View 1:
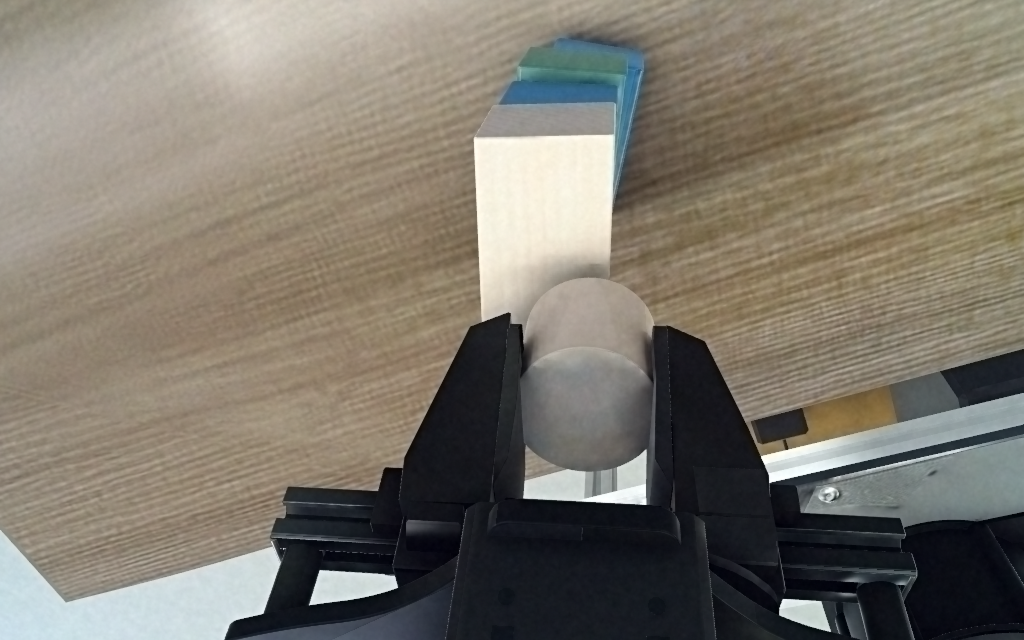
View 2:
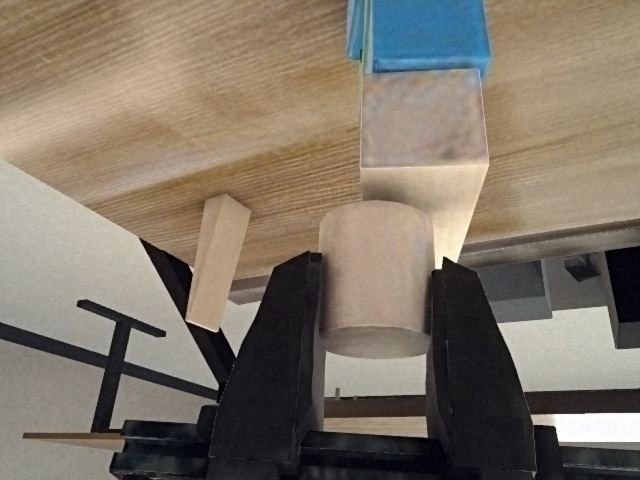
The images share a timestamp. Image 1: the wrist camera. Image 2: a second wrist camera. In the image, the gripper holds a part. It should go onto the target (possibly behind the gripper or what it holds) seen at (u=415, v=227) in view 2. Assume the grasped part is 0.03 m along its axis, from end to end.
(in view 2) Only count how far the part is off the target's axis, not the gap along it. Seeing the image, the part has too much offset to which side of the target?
The left
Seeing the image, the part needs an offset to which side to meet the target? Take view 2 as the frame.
The right
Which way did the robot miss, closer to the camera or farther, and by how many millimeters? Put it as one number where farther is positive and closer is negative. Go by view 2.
-13.1 mm
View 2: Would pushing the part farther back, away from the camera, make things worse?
No
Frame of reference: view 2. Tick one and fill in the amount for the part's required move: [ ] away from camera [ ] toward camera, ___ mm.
Away from camera, 13.1 mm
